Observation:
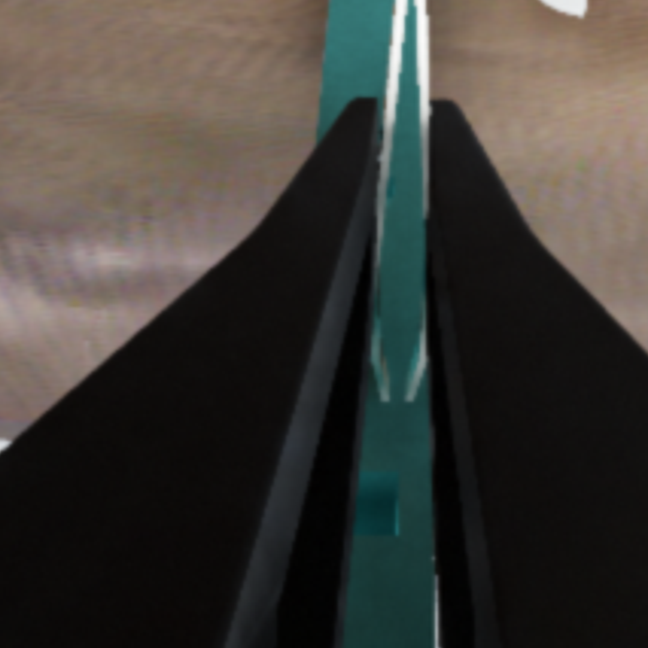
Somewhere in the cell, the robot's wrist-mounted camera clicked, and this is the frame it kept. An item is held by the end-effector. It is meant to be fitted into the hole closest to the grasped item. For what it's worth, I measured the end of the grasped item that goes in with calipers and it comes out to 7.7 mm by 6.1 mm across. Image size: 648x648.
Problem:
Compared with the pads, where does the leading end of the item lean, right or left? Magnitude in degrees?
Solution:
1° left

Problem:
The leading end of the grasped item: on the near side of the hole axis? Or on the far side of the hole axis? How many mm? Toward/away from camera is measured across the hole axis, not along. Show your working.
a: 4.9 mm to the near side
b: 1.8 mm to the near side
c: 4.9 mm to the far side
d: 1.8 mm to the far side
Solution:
Leading end at [397, 391], hole at [364, 502]
Gap along the axis ≈ 29.2 mm
Pushed straight in, it lands at [392, 488]
Its miss has a component of 13.6 px to the far side
Scale that way ≈ 7.48 px/mm
Offset = 13.6 / 7.48 = 1.8 mm
Answer: d

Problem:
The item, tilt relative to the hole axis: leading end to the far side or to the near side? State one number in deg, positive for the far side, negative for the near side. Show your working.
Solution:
If it were straight, the item would be seen about 26° from end-on
It's seen about 37° from end-on
Its back end leans 37 - 26 = 11° to the far side, so its leading end points to the near side
Answer: -11

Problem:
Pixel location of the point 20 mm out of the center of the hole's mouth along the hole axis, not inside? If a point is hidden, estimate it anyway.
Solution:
[365, 438]

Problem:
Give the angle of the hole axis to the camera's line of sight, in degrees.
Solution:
21

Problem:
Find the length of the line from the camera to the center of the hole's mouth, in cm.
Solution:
17.1 cm
